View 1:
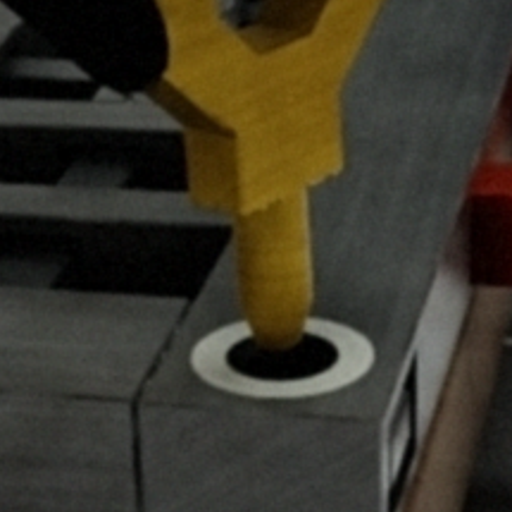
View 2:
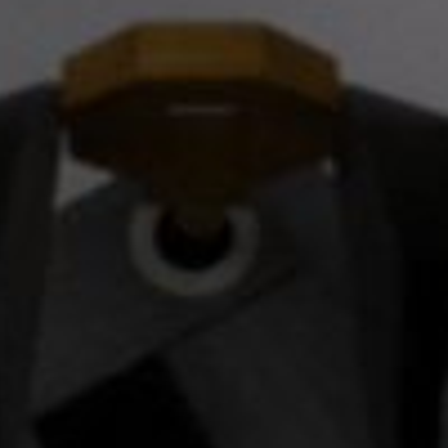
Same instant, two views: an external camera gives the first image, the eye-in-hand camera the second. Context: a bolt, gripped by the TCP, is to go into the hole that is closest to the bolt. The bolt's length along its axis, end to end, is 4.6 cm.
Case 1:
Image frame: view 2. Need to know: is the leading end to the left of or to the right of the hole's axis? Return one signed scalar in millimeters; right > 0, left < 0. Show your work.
Leading end at (200, 225), hole at (193, 234)
Gap along the axis ≈ 1.6 mm
Pushed straight in, it lands at (201, 230)
Its miss has a component of 7.2 px right
Scale that way ≈ 8.57 px/mm
Offset = 7.2 / 8.57 = 0.8 mm
Final answer: 0.8

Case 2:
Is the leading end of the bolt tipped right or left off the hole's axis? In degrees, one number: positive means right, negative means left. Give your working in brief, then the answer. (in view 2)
Leading end at (200, 225)
30 mm back along its center line: (200, 120)
If it were straight, that would be at (194, 107)
The difference has a component of 5.0 px right
At about 10.15 px/mm, that's 5.0 / 10.15 = 0.5 mm
Its back end leans asin(0.5 / 30) = 1° that way, so its leading end points left
Final answer: -1

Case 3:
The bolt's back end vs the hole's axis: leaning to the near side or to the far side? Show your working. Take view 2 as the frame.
If it were straight, the bolt would be seen about 23° from end-on
It's seen about 20° from end-on
Its back end leans 23 - 20 = 3° to the near side, so its leading end points to the far side
Final answer: Near side

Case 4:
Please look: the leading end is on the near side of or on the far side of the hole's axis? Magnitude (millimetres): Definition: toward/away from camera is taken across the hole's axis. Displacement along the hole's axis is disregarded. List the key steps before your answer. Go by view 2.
View 2: leading end at (200, 225), hole at (193, 234)
View 1: leading end at (278, 342), hole at (282, 355)
Let g be the gap along the axis, d the offset away from view 2's camera, and s the offset to the right in view 2
s ≈ 0.8 mm
In view 2 it looks 0.9 mm out along the axis: 0.38 g + 0.93 d - 0.01 s = 0.9
In view 1 it looks 1.1 mm out along the axis: 0.9 g - 0.28 d - 0.34 s = 1.1
Solving: g = 1.6 mm, d = 0.3 mm
Final answer: 0.3 mm to the far side
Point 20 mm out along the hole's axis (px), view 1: (277, 125)
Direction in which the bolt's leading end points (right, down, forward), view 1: [0.10, 0.88, 0.46]
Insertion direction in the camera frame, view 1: [0.06, 0.88, 0.48]
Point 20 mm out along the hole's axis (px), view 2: (189, 161)
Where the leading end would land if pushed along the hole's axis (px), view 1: (279, 360)

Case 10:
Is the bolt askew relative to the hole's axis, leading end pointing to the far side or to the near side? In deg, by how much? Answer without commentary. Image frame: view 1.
1 deg to the near side

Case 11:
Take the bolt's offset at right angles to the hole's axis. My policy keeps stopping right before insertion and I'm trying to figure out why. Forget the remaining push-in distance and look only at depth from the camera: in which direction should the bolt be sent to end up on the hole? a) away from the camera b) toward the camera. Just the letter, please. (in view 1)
a
